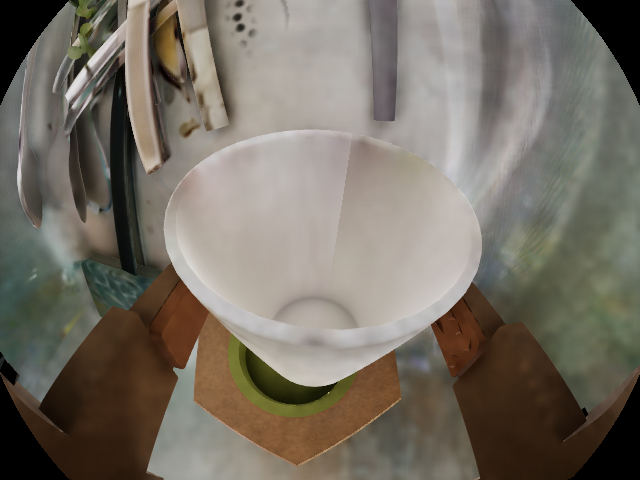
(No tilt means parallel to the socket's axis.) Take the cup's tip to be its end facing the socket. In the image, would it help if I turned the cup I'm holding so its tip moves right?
Yes
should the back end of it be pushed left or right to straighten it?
left
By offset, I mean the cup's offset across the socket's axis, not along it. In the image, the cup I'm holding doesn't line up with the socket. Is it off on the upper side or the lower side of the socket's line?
upper
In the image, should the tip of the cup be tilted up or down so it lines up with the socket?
up
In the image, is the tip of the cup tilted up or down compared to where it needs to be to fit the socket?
down
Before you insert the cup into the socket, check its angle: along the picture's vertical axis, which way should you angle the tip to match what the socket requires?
Up
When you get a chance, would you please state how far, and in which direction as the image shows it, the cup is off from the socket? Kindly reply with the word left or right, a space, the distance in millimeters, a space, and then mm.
right 9.9 mm
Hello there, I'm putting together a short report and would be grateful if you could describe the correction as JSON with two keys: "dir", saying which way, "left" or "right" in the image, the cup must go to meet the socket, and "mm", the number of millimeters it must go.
{"dir": "left", "mm": 9.9}
